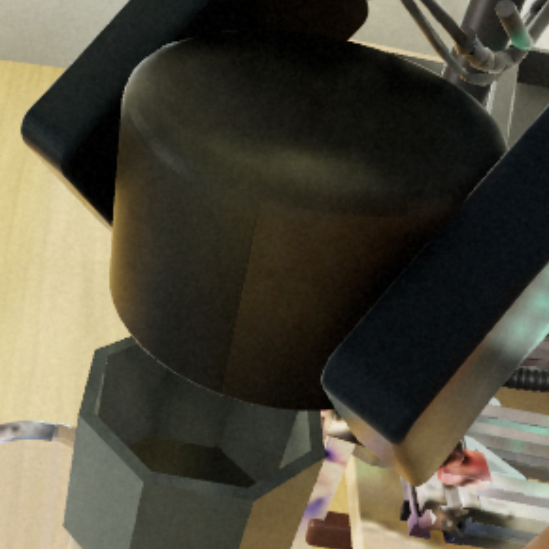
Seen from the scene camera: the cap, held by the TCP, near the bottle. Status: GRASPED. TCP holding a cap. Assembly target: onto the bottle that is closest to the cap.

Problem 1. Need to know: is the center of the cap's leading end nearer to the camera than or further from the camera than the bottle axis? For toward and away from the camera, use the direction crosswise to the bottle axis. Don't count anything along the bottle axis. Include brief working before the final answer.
Bottom at (273, 293), bottle at (203, 400)
Gap along the axis ≈ 12.3 mm
Pushed straight on, it lands at (245, 390)
Its miss has a component of 21.1 px further from the camera
Scale that way ≈ 6.51 px/mm
Offset = 21.1 / 6.51 = 3.2 mm
So: Further
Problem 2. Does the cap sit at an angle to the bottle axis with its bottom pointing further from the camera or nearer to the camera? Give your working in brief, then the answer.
If it were straight, the cap would be seen about 57° from end-on
It's seen about 52° from end-on
Its rear end leans 57 - 52 = 5° nearer to the camera, so its bottom points further from the camera
So: Further
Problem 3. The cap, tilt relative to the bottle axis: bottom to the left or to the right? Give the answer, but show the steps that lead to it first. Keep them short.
Bottom at (273, 293)
20 mm back along its center line: (322, 99)
If it were straight, that would be at (332, 92)
The difference has a component of 8.6 px to the left
At about 12.64 px/mm, that's 8.6 / 12.64 = 0.7 mm
Its rear end leans asin(0.7 / 20) = 2° that way, so its bottom points to the right
So: Right
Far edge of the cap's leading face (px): (294, 207)
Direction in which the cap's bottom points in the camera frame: [-0.13, 0.77, 0.63]
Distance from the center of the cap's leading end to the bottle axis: 5.0 mm
